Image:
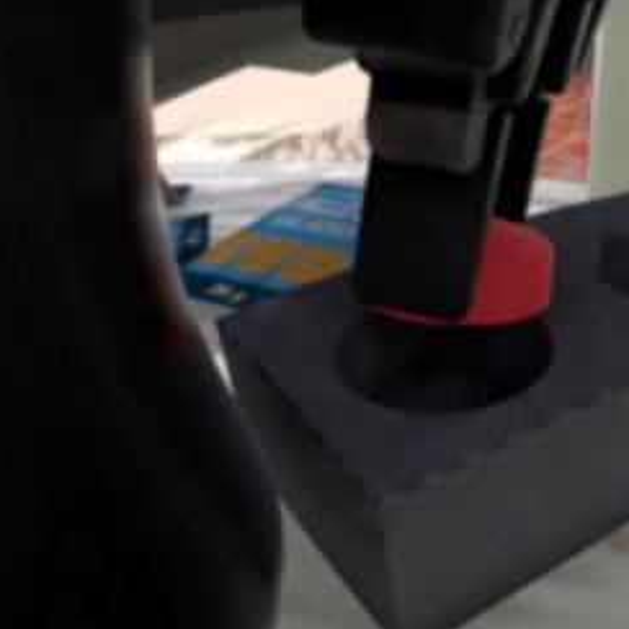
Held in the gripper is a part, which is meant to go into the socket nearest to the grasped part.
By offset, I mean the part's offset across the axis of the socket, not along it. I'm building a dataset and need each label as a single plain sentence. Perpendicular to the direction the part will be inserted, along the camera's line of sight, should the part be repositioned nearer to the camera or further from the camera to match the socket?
It should be repositioned nearer to the camera.
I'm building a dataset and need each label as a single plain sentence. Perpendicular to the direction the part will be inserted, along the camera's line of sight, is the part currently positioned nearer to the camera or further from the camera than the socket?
It is positioned further from the camera.
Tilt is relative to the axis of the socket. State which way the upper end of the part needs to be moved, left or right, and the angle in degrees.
Left, 4 degrees
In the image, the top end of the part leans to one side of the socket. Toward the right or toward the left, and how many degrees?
Toward the right, 4°
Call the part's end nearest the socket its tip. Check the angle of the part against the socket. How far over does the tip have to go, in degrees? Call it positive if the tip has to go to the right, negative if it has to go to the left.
+4°
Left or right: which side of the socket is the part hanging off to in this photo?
right
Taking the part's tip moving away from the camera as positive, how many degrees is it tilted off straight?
-9°
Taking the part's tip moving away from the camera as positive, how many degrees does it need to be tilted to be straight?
9°
